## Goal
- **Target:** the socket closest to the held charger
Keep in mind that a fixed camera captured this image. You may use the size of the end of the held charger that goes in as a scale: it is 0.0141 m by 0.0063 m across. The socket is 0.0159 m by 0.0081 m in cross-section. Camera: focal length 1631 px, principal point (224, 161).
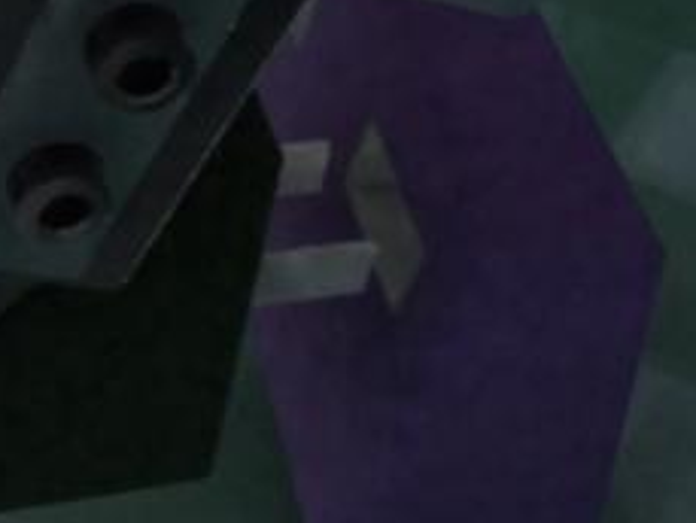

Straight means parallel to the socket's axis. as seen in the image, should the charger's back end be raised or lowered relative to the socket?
it should be raised.
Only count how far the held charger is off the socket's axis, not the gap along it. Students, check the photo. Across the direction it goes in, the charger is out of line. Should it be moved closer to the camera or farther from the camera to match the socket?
Farther
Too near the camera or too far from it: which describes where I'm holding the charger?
Too near the camera.
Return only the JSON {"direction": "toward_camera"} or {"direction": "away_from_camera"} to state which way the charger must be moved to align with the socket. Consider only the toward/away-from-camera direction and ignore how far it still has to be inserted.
{"direction": "away_from_camera"}
